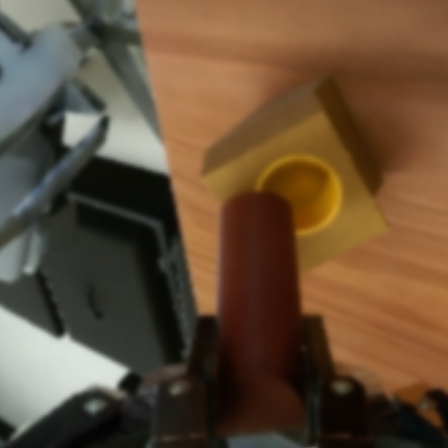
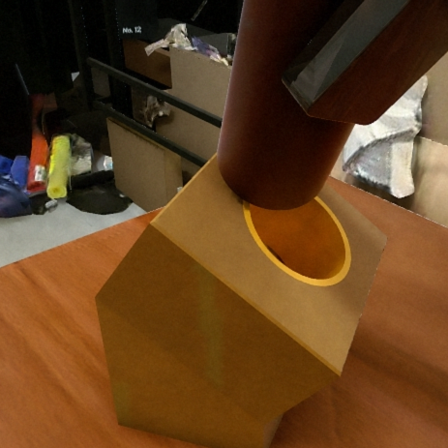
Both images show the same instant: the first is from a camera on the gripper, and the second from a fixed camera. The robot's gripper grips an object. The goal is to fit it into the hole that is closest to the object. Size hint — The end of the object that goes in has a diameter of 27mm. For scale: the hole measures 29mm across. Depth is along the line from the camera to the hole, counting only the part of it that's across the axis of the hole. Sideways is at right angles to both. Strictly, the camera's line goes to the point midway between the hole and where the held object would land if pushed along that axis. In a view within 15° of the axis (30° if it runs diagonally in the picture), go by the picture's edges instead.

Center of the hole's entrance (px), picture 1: (298, 196)
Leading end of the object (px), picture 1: (256, 214)
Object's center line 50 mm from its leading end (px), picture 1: (260, 345)
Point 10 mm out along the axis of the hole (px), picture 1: (301, 207)
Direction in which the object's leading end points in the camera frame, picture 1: [-0.04, -0.72, 0.70]
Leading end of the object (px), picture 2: (273, 160)
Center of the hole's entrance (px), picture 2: (299, 228)
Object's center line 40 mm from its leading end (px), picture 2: (315, 37)
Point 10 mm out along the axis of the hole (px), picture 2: (324, 204)
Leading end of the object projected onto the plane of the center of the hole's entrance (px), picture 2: (257, 178)
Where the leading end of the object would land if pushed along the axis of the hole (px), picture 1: (256, 206)
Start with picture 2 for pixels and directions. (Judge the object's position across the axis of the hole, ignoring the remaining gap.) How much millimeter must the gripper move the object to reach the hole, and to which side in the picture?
15.9 mm to the right
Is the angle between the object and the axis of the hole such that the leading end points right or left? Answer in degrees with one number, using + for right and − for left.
11
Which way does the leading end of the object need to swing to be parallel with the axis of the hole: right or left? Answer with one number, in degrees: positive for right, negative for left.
-11
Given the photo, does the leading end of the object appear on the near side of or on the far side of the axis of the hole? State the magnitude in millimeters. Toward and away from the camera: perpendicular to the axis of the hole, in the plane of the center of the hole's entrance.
Far side, 2.8 mm
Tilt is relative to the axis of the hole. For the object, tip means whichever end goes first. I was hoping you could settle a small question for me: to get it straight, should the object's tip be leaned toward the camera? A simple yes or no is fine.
Yes
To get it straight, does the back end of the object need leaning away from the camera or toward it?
Away from the camera
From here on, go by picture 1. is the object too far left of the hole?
yes
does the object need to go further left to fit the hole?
no
